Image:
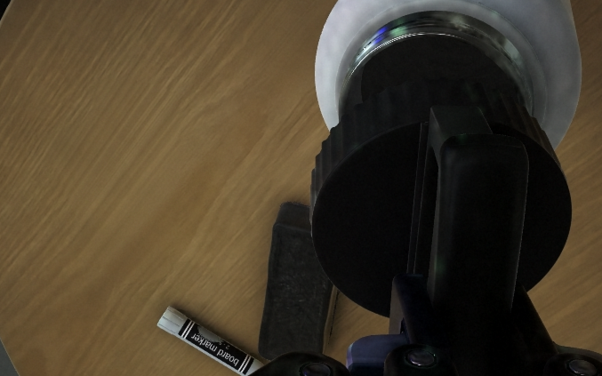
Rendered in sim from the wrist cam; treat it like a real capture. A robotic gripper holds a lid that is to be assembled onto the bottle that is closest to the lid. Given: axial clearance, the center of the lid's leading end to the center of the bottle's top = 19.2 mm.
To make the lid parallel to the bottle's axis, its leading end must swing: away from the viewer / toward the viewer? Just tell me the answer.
away
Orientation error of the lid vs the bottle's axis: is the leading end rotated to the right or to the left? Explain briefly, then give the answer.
Leading end at (430, 185)
50 mm back along its center line: (456, 308)
If it were straight, that would be at (405, 287)
The difference has a component of 55.3 px to the right
At about 4.46 px/mm, that's 55.3 / 4.46 = 12.4 mm
Its tail end leans asin(12.4 / 50) = 14° that way, so its leading end points to the left
Answer: left
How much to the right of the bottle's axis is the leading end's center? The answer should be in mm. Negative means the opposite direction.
5.0
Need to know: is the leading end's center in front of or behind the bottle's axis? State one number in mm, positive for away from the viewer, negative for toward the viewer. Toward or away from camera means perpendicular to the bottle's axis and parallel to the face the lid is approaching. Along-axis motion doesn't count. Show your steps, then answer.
Leading end at (430, 185), bottle at (430, 123)
Gap along the axis ≈ 19.2 mm
Pushed straight on, it lands at (438, 157)
Its miss has a component of 29.9 px away from the viewer
Scale that way ≈ 2.99 px/mm
Offset = 29.9 / 2.99 = 10.0 mm
Answer: 10.0
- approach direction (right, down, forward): [0.24, -0.46, 0.86]
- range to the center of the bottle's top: 22.4 cm
